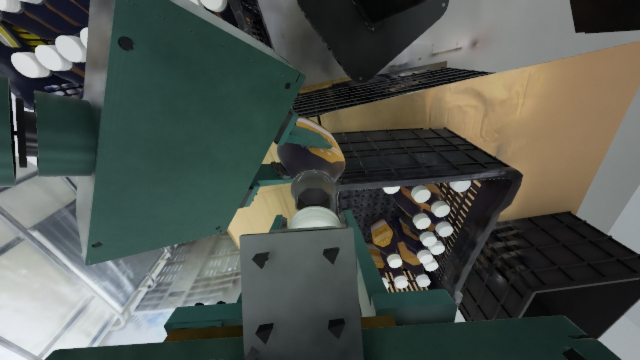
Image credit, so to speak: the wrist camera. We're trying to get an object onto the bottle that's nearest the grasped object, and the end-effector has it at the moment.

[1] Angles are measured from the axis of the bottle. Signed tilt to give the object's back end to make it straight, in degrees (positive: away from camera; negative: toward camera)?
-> +9.6°
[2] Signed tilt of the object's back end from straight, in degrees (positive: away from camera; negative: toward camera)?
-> -9.6°
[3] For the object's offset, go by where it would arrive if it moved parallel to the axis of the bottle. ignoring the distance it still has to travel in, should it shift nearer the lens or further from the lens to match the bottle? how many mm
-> nearer the lens, 5.4 mm
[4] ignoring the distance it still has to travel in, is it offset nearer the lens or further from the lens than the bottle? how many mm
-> further from the lens, 5.4 mm
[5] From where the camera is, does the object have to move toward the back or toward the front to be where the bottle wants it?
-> front
